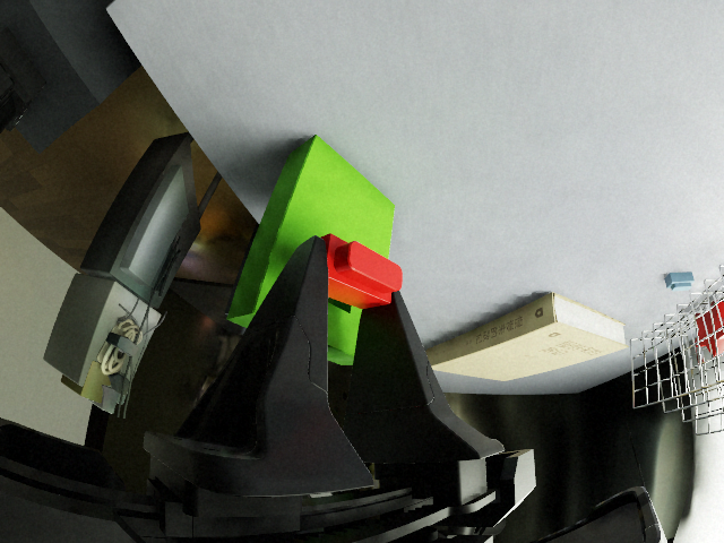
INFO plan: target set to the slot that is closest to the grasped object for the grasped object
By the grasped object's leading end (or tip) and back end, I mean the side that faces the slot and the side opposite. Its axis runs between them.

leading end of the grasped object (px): (333, 279)
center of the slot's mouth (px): (325, 281)
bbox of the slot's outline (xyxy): [288, 245, 355, 313]
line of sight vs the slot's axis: 44°
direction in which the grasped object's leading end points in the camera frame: [-0.73, 0.20, 0.65]
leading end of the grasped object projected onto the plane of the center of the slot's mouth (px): (310, 285)
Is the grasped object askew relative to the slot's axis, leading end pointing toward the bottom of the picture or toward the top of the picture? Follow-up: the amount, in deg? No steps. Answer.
up, 1°
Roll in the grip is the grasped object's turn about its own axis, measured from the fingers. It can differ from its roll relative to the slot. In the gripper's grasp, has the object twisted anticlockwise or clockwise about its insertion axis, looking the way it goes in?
Anticlockwise
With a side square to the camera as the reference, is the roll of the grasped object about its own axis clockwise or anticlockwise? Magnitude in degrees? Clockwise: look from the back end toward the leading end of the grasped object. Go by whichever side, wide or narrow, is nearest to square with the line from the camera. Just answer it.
clockwise, 30°
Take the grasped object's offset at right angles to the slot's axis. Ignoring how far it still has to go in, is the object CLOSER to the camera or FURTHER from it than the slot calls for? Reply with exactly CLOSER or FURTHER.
CLOSER
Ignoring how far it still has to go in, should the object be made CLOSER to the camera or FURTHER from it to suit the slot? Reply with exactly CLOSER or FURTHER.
FURTHER
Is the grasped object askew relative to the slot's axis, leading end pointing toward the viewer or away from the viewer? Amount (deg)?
away, 1°
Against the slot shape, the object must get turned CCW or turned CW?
CW
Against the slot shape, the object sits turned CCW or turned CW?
CCW
